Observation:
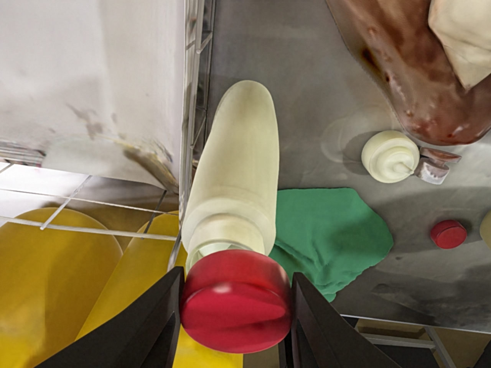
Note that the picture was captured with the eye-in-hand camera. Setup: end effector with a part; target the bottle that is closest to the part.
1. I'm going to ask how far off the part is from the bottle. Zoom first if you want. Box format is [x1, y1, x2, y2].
[110, 178, 300, 368]
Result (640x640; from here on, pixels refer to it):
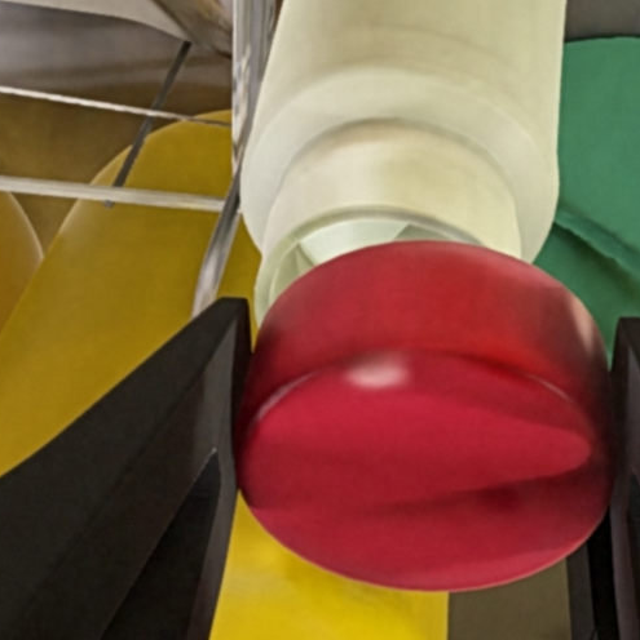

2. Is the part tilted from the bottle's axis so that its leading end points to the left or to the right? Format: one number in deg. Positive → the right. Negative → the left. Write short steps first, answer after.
Leading end at (430, 372)
10 mm back along its center line: (425, 451)
If it were straight, that would be at (426, 450)
The difference has a component of 0.2 px to the left
At about 9.99 px/mm, that's 0.2 / 9.99 = 0.0 mm
Its rear end leans asin(0.0 / 10) = 0° that way
Answer: 0

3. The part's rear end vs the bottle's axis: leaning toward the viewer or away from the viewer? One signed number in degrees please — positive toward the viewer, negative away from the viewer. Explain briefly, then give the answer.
Leading end at (430, 372)
10 mm back along its center line: (425, 451)
If it were straight, that would be at (426, 450)
The difference has a component of 1.2 px away from the viewer
At about 6.7 px/mm, that's 1.2 / 6.7 = 0.2 mm
Its rear end leans asin(0.2 / 10) = 1° that way, so its leading end points toward the viewer
Answer: -1

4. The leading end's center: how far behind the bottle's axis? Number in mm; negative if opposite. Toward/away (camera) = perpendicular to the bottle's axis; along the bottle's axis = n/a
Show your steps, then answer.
Leading end at (430, 372), bottle at (384, 311)
Gap along the axis ≈ 14.7 mm
Pushed straight on, it lands at (436, 277)
Its miss has a component of 38.8 px toward the viewer
Scale that way ≈ 6.06 px/mm
Offset = 38.8 / 6.06 = 6.4 mm
Answer: -6.4

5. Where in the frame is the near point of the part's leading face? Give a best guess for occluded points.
(445, 238)

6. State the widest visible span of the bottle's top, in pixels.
265 px

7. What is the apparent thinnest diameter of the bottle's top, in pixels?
195 px

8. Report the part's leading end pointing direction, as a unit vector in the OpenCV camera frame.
[0.03, -0.50, 0.87]

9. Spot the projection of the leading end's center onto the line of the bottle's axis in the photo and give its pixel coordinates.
(372, 408)
